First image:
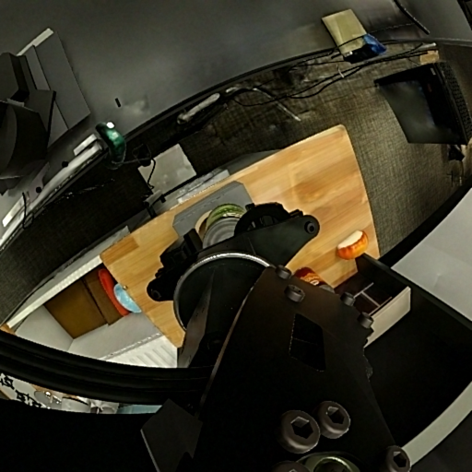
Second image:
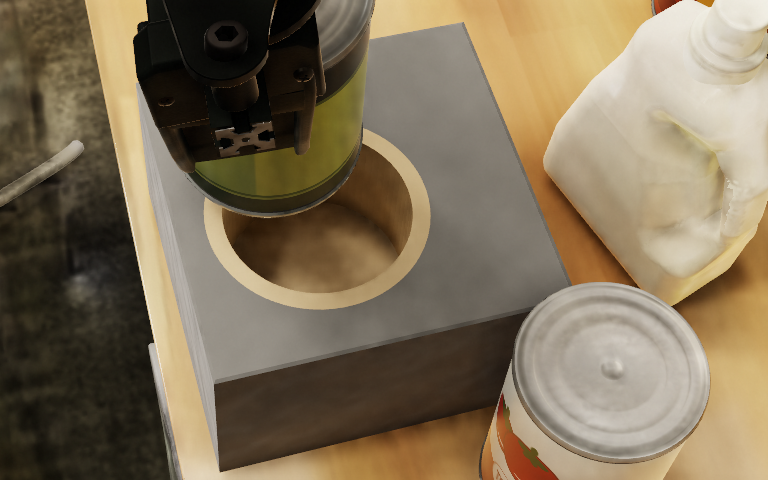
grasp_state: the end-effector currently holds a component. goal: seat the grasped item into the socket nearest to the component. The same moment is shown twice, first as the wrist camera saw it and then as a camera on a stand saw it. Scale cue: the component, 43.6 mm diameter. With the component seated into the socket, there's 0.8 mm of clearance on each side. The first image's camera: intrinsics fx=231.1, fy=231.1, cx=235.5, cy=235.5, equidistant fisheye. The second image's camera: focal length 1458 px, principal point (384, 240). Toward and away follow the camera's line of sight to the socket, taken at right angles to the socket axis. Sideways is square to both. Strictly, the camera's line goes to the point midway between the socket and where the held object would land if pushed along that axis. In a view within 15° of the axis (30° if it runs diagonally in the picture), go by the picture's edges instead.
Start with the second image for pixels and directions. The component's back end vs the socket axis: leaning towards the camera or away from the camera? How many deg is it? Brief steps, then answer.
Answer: Leading end at (268, 134)
10 mm back along its center line: (267, 112)
If it were straight, that would be at (268, 107)
The difference has a component of 4.6 px towards the camera
At about 3.58 px/mm, that's 4.6 / 3.58 = 1.3 mm
Its back end leans asin(1.3 / 10) = 7° that way, so its leading end points away from the camera
Answer: towards, 7 degrees
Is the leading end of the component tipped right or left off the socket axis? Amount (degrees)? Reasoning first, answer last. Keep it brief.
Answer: Leading end at (268, 134)
10 mm back along its center line: (267, 112)
If it were straight, that would be at (268, 107)
The difference has a component of 0.6 px left
At about 4.47 px/mm, that's 0.6 / 4.47 = 0.1 mm
Its back end leans asin(0.1 / 10) = 1° that way, so its leading end points right
Answer: right, 1 degree
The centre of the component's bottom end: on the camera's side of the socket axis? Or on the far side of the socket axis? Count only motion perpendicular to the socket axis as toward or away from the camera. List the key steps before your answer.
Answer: The second image: leading end at (268, 134), socket at (317, 210)
The first image: leading end at (228, 224), socket at (219, 233)
Let g be the gap along the axis, d the offset away from the second image's camera, and s the offset to the right in the second image
s ≈ -12.1 mm
In the second image it looks 16.9 mm out along the axis: 0.54 g + 0.84 d + 0.03 s = 16.9
In the first image it looks 11.8 mm across the axis (right is positive): 0.99 d - 0.16 s = 11.8
Solving: g = 16.5 mm, d = 10.0 mm
Answer: far side
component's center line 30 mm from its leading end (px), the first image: (229, 233)
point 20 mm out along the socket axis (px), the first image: (222, 239)
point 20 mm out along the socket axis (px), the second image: (320, 162)
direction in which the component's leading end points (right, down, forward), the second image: [-0.06, 0.41, 0.91]
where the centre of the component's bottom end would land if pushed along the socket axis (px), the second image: (268, 173)
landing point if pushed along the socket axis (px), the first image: (225, 220)
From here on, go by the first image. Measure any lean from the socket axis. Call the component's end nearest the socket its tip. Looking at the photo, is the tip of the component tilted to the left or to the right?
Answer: To the right.
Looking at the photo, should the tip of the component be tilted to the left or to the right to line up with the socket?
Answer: To the left.
